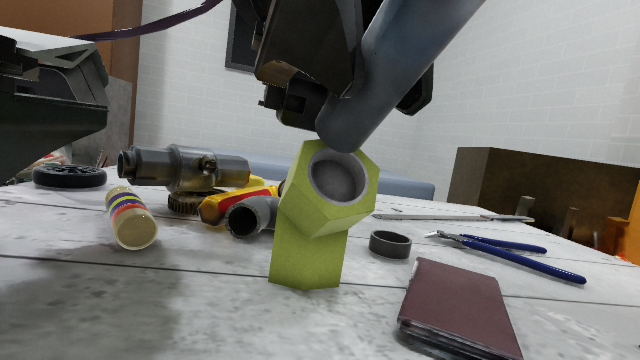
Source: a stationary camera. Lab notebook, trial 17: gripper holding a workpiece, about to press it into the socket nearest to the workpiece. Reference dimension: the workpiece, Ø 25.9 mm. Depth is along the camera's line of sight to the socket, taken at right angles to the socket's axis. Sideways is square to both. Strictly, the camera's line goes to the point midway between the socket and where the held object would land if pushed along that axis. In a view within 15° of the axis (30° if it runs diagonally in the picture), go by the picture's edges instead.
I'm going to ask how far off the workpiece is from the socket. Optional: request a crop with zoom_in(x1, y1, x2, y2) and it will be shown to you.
zoom_in(250, 10, 510, 270)
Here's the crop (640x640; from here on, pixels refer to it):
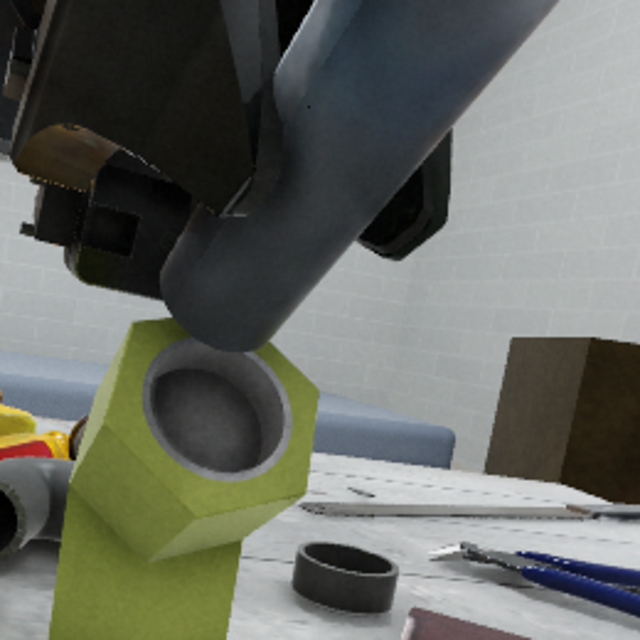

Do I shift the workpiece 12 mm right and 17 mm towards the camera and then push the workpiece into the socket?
No. Swing the workpiece's rear end 6° towards the camera, pivoting on its leading end. Then make that move, and slide it straight in.

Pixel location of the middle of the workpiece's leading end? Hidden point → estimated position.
(219, 299)

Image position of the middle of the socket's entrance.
(219, 405)

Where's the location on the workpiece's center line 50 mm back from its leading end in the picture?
(363, 95)

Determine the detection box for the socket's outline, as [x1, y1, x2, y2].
[150, 342, 284, 473]

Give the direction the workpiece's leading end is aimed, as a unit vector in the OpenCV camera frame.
[-0.37, 0.47, 0.80]

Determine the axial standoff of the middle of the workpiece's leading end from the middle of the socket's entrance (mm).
6 mm

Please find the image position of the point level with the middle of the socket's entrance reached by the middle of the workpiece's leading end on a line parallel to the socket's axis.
(209, 314)
